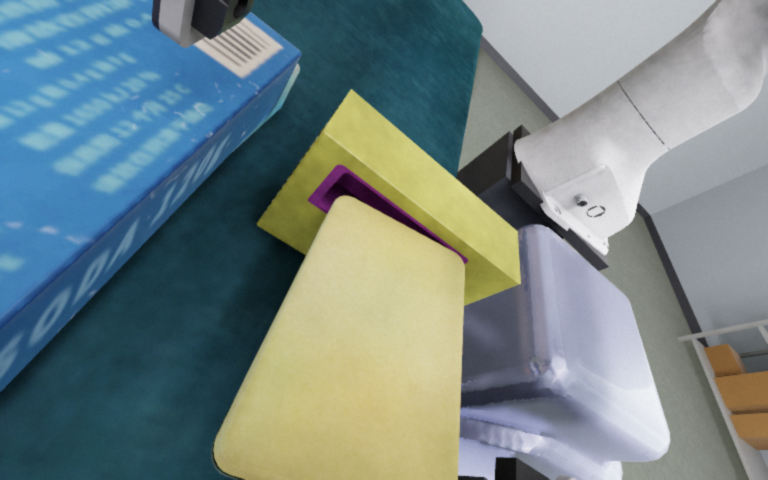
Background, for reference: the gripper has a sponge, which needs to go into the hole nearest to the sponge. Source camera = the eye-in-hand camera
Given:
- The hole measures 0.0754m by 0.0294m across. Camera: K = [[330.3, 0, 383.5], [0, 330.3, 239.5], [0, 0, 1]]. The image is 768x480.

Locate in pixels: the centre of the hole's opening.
(390,231)
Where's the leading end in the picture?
(393,239)
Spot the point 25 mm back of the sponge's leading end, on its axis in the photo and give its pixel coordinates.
(384,276)
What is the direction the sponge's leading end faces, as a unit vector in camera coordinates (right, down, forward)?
[0.20, -0.69, 0.70]
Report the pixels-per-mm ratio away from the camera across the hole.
1.3
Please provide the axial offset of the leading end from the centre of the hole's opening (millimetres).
2.3 mm
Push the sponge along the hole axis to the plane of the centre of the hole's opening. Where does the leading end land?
(394,236)
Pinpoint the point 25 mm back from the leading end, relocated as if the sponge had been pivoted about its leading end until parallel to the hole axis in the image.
(383,277)
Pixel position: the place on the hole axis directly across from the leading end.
(389,234)
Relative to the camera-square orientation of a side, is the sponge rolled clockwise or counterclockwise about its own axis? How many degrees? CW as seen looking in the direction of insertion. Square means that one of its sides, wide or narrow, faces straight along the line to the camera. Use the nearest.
clockwise, 19 degrees
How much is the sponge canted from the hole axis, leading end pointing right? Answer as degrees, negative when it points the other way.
-1
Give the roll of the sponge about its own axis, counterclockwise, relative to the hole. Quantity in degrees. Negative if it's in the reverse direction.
+10
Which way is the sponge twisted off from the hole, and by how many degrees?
Counterclockwise, 10°
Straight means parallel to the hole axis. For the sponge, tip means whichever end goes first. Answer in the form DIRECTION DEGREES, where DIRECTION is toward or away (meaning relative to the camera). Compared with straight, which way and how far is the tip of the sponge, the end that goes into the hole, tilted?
away 3
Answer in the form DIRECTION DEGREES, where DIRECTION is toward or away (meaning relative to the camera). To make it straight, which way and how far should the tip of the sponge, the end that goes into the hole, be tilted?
toward 3
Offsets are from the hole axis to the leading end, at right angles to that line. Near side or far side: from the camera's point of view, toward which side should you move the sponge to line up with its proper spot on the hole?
Near side
